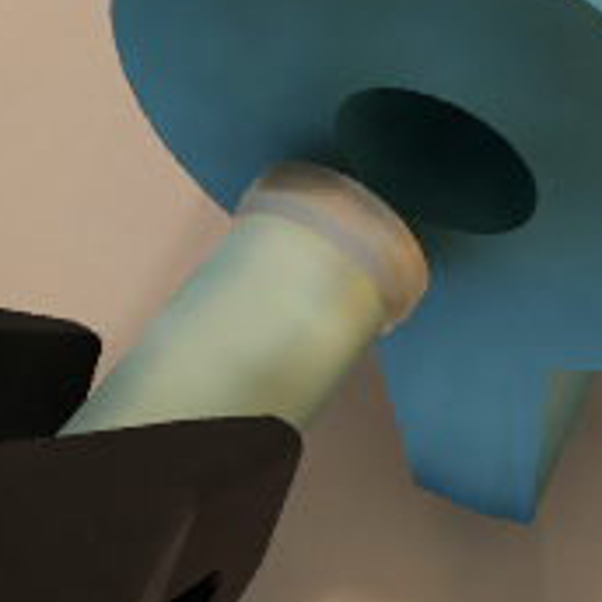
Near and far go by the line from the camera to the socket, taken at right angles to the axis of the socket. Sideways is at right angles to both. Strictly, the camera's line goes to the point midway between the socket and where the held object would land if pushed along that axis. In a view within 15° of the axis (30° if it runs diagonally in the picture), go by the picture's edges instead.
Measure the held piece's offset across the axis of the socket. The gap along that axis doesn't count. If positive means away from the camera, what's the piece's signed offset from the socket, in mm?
+12.2 mm
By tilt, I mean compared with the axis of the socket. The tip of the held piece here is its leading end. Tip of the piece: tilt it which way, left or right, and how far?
10° to the left
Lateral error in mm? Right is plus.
-4.2 mm
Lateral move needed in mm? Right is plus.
4.2 mm
